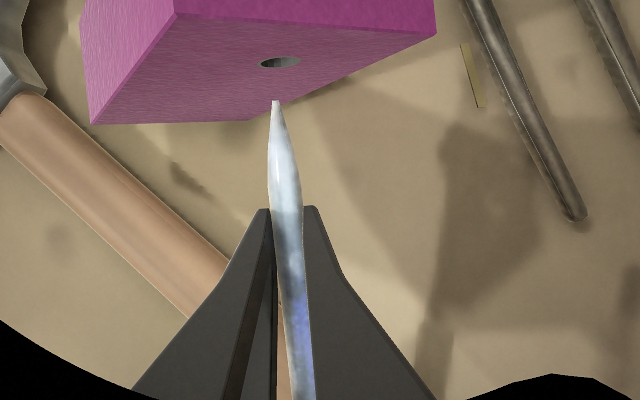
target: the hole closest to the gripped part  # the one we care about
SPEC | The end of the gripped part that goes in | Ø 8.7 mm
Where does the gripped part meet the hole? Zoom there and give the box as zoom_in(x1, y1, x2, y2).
zoom_in(200, 30, 400, 230)
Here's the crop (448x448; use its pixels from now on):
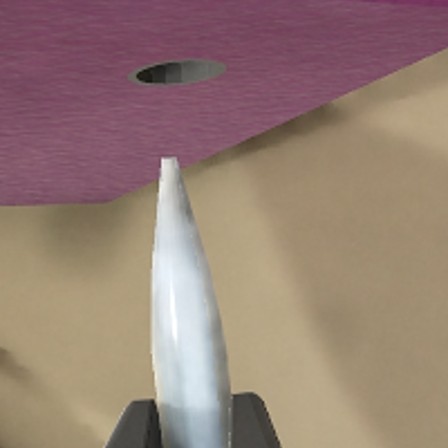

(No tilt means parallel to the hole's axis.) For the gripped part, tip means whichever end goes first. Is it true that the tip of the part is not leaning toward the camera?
No

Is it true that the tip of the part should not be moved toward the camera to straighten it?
Yes

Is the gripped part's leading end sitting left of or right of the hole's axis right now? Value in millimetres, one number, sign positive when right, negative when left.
-2.0

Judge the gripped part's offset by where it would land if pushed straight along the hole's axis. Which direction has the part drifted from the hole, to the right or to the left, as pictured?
It has drifted to the left.
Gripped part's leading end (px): (169, 157)
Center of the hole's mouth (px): (177, 73)
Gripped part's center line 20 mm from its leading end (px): (187, 330)
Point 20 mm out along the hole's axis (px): (196, 247)
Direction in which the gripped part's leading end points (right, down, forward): [-0.08, -0.96, -0.28]
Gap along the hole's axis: 9.9 mm
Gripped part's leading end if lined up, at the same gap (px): (186, 159)
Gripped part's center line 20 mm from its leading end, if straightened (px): (189, 334)
